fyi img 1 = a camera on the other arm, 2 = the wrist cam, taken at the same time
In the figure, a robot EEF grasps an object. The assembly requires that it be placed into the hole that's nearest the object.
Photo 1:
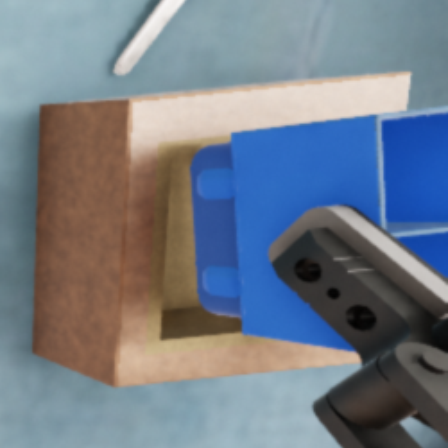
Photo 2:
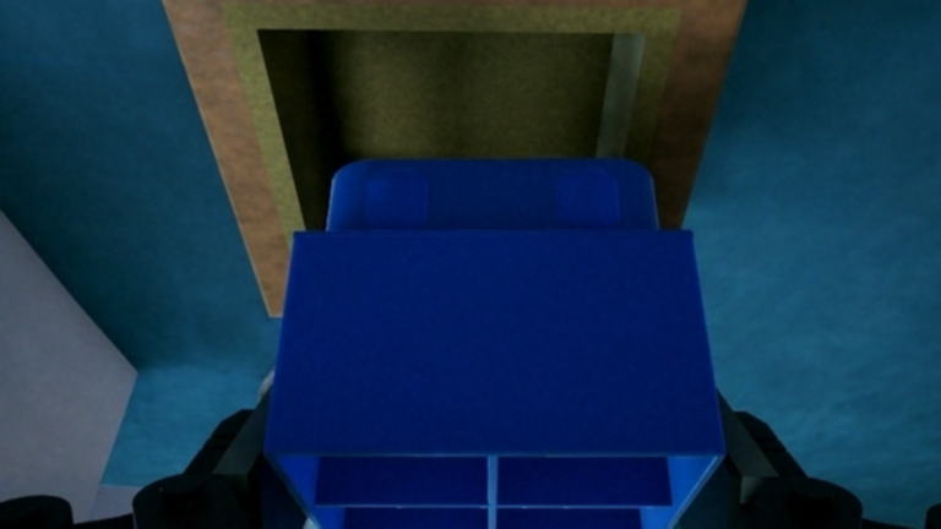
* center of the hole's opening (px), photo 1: (259, 241)
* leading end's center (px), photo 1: (279, 223)
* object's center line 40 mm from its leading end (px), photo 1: (435, 223)
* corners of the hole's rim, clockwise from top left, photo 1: (171, 155), (362, 136), (342, 322), (159, 340)
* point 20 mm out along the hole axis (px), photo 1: (324, 250)
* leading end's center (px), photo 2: (491, 247)
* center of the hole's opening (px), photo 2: (454, 170)
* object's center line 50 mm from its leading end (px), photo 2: (492, 492)
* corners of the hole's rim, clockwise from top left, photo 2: (256, 28), (646, 33), (601, 274), (315, 269)
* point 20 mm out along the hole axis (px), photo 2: (450, 245)
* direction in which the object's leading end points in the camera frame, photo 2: [0.01, -0.85, 0.52]
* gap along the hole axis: 13.0 mm
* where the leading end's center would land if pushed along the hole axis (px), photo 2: (492, 200)
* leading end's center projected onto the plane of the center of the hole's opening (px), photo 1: (239, 218)
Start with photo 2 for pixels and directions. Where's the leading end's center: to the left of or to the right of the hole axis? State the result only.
right
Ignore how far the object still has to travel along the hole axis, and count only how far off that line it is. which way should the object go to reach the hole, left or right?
left
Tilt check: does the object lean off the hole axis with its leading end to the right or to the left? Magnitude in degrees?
left, 1°
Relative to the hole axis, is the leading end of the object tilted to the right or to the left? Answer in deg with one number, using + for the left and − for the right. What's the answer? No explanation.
+1
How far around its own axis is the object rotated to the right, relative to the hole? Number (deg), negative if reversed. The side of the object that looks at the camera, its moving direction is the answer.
-1
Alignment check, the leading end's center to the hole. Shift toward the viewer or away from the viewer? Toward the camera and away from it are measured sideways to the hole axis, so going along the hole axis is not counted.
toward
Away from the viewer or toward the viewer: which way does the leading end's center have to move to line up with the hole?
toward
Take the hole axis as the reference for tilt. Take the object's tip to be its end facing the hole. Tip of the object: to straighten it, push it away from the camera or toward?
Away
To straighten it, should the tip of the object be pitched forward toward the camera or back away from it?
The tip should be pitched back away from the camera.
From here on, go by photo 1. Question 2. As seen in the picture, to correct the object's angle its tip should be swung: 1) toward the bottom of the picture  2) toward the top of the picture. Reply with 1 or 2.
2
